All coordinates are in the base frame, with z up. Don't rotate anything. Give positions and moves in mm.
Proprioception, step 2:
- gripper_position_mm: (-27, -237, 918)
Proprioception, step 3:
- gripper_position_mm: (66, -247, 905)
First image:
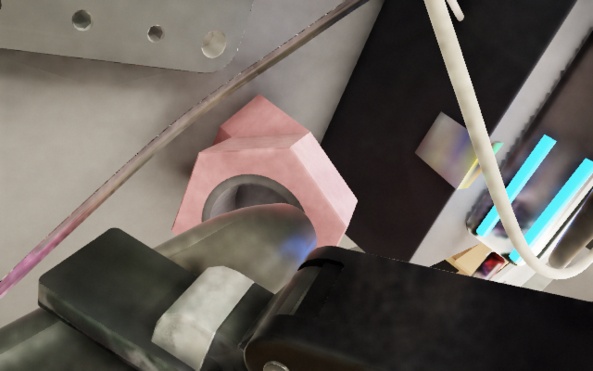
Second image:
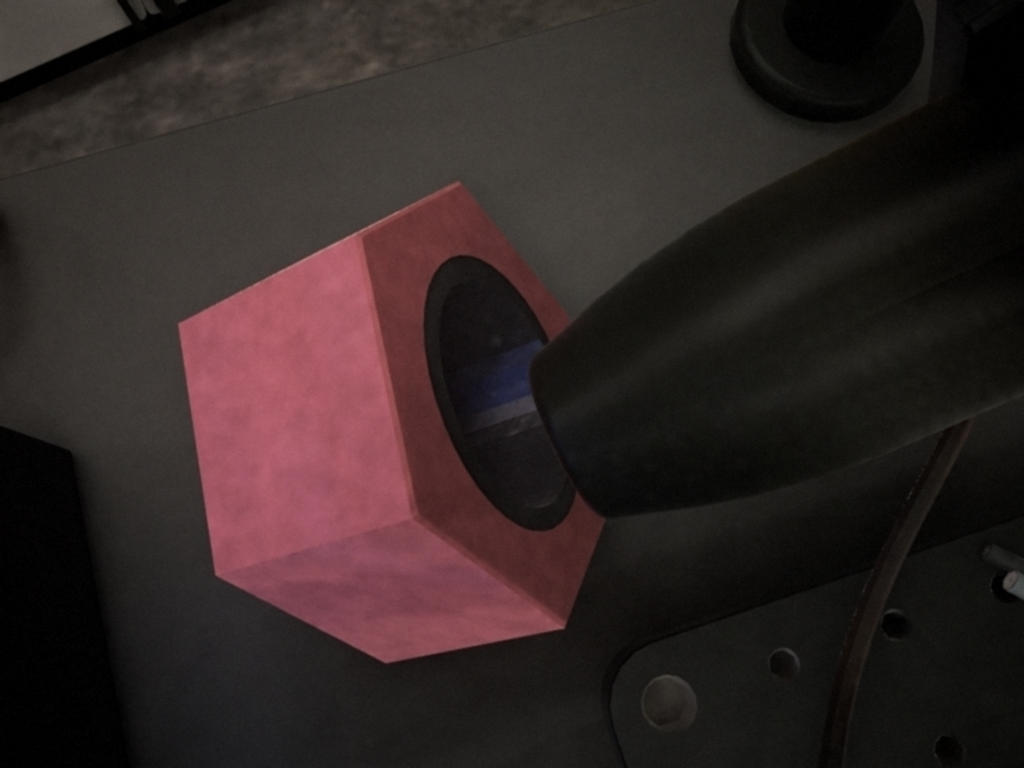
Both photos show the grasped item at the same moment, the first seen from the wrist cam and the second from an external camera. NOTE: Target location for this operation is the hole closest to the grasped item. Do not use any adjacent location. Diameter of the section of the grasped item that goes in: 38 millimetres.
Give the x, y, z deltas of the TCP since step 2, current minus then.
(93, -10, -13)
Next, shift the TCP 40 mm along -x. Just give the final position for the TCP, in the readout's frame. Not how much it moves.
(26, -247, 905)
